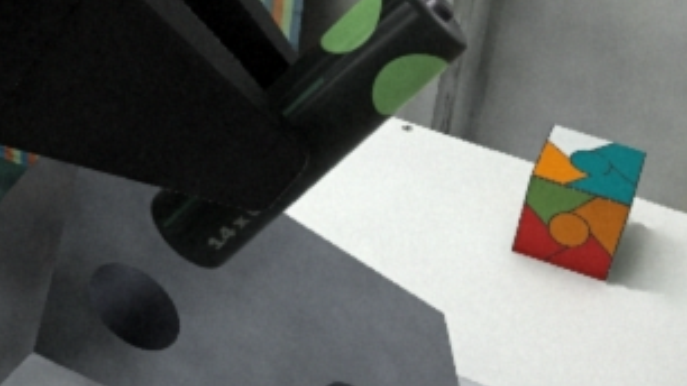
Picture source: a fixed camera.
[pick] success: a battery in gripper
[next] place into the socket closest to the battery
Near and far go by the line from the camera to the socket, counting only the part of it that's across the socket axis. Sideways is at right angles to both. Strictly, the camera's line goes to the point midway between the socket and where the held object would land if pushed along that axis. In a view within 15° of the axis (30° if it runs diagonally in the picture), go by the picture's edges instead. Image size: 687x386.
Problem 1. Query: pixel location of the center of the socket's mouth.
[135, 305]
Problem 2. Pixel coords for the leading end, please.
[187, 232]
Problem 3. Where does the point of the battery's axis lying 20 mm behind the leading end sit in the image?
[280, 146]
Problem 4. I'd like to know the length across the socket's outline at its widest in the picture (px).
107
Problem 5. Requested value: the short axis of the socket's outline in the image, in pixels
67
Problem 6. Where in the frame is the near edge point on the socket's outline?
[110, 330]
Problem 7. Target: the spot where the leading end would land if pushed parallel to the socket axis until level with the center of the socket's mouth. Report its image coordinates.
[152, 266]
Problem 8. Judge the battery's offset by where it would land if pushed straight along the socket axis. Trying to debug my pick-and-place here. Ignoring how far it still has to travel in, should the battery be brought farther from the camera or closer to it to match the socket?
Closer
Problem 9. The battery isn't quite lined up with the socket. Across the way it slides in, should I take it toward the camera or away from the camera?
toward
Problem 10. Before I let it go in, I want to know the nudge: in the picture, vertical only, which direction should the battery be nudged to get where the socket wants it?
Down
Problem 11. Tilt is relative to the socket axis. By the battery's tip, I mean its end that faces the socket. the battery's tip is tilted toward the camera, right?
yes
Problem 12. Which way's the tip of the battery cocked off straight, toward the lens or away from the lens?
Toward
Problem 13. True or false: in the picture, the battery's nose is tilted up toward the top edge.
True
